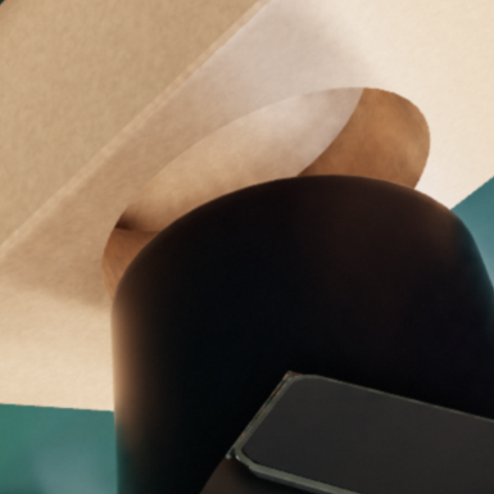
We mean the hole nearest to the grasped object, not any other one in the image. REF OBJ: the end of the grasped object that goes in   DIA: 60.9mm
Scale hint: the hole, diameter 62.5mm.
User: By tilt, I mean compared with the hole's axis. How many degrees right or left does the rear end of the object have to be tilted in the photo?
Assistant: 13° right.
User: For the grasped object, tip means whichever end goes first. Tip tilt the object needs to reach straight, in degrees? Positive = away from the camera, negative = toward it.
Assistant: -14°
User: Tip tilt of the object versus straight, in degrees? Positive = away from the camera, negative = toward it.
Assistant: +14°
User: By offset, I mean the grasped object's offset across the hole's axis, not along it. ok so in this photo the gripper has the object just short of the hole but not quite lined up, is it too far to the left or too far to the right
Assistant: too far to the left
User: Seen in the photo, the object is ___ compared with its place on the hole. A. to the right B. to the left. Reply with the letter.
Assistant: B
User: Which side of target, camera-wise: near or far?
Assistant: Near.
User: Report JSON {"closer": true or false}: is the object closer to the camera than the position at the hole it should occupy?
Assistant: {"closer": true}
